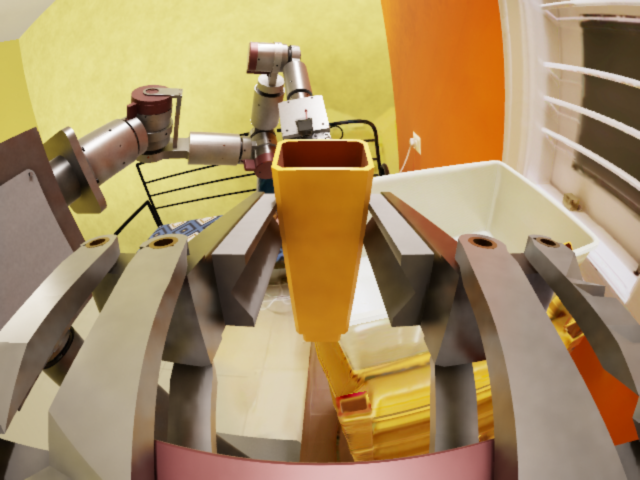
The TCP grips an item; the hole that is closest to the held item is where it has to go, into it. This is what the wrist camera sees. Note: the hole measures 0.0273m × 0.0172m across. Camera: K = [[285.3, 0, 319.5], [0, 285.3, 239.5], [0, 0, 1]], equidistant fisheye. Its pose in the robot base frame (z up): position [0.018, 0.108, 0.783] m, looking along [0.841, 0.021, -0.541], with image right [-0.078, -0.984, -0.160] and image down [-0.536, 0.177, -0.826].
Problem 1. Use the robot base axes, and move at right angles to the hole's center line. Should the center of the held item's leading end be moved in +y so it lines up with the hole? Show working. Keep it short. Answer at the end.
Move right ≈ 12.7 mm, along [0.06, -1.00, 0.00]
Move away from the camera ≈ -7.2 mm, along [1.00, 0.06, 0.00]
y: 12.7 × -1.0 + -7.2 × 0.06 = -13.1 mm
Answer: No
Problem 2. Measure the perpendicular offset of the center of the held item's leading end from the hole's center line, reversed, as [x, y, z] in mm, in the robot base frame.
[-6.4, -13.1, 0.0]
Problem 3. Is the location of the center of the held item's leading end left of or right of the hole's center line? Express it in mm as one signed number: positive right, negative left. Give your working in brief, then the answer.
Lower end at (321, 331), hole at (353, 404)
Gap along the axis ≈ 124.2 mm
Pushed straight in, it lands at (340, 401)
Its miss has a component of 12.2 px left
Scale that way ≈ 0.96 px/mm
Offset = 12.2 / 0.96 = 12.7 mm
Answer: -12.7
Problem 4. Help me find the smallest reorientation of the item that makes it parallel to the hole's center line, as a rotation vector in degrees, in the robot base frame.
[-8, 14, 0]
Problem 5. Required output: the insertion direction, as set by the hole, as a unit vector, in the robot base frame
[0.00, 0.00, -1.00]
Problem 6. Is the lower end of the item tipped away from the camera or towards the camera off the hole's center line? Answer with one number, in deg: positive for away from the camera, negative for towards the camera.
15
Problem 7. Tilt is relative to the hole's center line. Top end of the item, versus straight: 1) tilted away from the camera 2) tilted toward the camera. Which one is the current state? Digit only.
2
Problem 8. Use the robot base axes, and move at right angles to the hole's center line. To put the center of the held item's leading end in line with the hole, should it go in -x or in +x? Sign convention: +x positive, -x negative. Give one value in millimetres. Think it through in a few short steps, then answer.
Move right ≈ 12.7 mm, along [0.06, -1.00, 0.00]
Move away from the camera ≈ -7.2 mm, along [1.00, 0.06, 0.00]
x: 12.7 × 0.06 + -7.2 × 1.0 = -6.4 mm
Answer: -6.4
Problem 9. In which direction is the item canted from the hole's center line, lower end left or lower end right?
Left
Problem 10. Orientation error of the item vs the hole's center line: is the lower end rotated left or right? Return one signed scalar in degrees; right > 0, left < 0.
-7
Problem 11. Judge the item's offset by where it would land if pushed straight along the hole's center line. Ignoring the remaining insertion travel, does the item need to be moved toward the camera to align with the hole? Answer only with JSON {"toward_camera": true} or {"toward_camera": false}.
{"toward_camera": true}
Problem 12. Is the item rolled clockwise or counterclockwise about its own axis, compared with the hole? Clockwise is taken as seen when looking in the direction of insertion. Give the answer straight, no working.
Clockwise
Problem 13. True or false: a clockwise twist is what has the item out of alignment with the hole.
True
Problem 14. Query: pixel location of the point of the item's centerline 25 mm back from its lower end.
(321, 315)
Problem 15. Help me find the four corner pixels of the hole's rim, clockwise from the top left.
(339, 399), (365, 394), (367, 409), (341, 413)
